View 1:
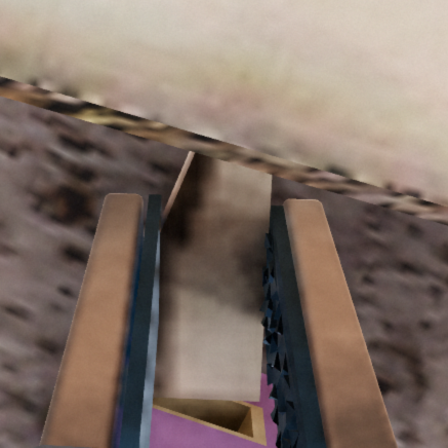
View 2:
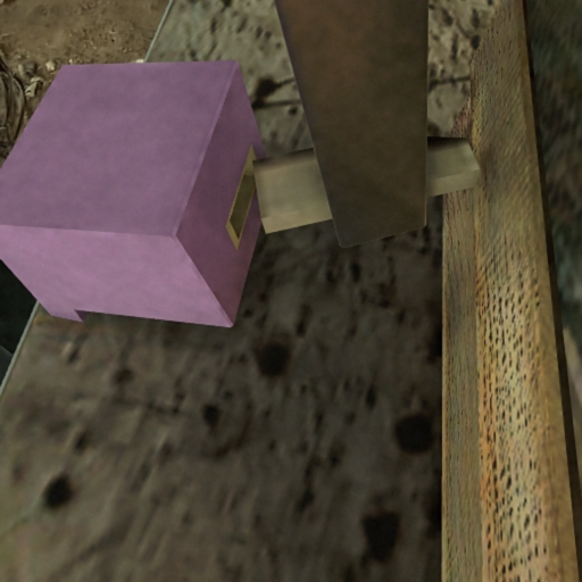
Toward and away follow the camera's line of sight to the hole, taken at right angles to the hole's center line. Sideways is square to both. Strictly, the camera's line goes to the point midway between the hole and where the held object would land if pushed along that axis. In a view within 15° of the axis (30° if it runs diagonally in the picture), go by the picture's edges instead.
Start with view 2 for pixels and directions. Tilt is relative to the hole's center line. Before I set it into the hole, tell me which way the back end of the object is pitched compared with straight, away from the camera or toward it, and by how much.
Away from the camera by 14°

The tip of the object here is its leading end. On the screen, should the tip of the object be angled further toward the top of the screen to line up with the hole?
Yes

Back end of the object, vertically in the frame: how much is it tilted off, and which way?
15°, up
